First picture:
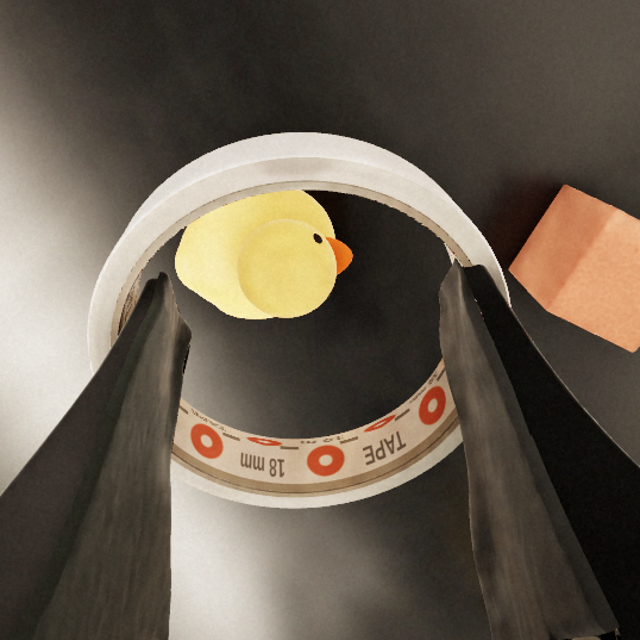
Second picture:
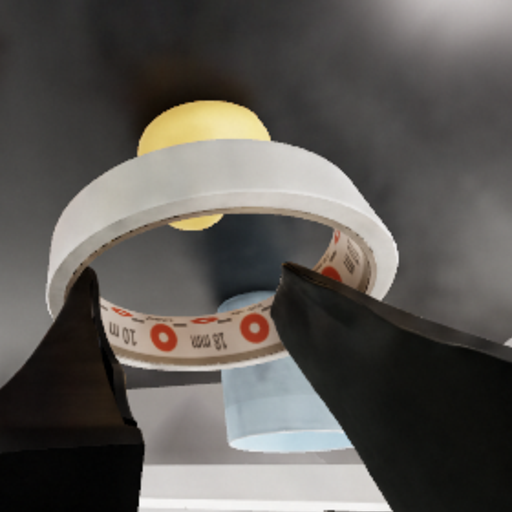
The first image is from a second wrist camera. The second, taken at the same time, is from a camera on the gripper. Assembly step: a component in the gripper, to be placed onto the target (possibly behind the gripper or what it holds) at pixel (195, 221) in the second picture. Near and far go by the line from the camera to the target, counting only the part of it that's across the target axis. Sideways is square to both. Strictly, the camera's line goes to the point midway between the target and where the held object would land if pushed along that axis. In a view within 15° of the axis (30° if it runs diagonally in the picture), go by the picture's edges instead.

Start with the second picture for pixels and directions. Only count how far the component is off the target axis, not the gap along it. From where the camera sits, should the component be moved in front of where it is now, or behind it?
behind
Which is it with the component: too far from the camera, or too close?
Too close to the camera, 3.7 mm.
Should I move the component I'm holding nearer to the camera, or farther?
I should move it farther.
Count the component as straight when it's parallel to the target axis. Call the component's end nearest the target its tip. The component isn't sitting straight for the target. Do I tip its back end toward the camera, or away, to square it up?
Away
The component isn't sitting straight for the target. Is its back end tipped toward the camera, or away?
Toward
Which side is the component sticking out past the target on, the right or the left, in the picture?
left
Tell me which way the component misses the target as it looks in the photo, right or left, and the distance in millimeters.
Left, 2.3 millimeters
